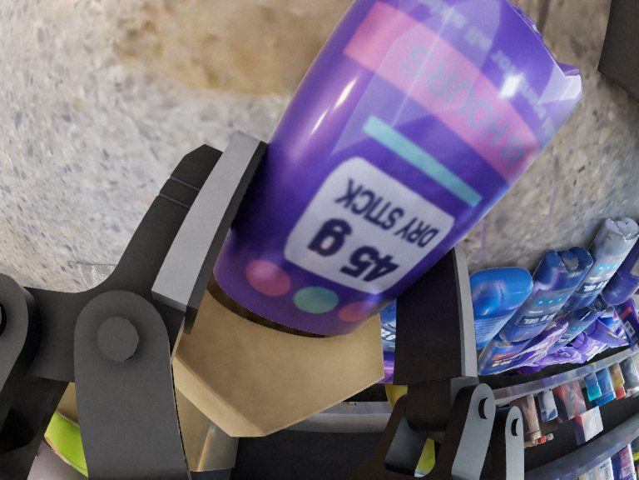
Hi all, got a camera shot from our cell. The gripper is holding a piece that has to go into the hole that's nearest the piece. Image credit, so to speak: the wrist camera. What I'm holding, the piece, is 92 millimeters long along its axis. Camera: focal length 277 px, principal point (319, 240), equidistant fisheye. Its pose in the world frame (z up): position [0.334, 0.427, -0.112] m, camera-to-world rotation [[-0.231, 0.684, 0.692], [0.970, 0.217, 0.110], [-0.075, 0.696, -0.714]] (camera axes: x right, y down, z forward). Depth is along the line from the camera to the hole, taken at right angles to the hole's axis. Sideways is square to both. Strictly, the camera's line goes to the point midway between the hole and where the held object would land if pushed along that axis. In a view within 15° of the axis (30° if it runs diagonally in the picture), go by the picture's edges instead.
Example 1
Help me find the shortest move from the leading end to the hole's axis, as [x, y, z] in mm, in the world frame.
[-0.6, -2.3, -1.1]

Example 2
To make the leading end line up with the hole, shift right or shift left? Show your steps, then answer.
Leading end at (293, 289), hole at (282, 289)
Gap along the axis ≈ 4.0 mm
Pushed straight in, it lands at (289, 295)
Its miss has a component of 8.0 px right
Scale that way ≈ 3.09 px/mm
Offset = 8.0 / 3.09 = 2.6 mm
Final answer: left

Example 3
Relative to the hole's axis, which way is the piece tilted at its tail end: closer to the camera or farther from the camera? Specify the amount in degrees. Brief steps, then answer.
If it were straight, the piece would be seen about 39° from end-on
It's seen about 44° from end-on
Its tail end leans 44 - 39 = 5° farther from the camera, so its leading end points closer to the camera
Final answer: farther, 5°

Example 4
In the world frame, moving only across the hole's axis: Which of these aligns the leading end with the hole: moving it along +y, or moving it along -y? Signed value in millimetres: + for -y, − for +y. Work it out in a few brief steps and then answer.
Move right ≈ -2.6 mm, along [0.23, 0.89, 0.39]
Move farther from the camera ≈ 0.1 mm, along [0.09, 0.37, -0.92]
y: -2.6 × 0.89 + 0.1 × 0.37 = -2.3 mm
Final answer: 2.3

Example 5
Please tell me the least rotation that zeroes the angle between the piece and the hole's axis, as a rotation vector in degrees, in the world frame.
[1, 5, 2]

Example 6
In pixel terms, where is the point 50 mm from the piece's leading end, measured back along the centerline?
(397, 160)

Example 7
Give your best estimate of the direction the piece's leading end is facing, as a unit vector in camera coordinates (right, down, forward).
[-0.50, 0.65, 0.57]

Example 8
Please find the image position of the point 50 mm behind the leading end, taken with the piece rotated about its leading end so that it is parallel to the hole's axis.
(393, 165)
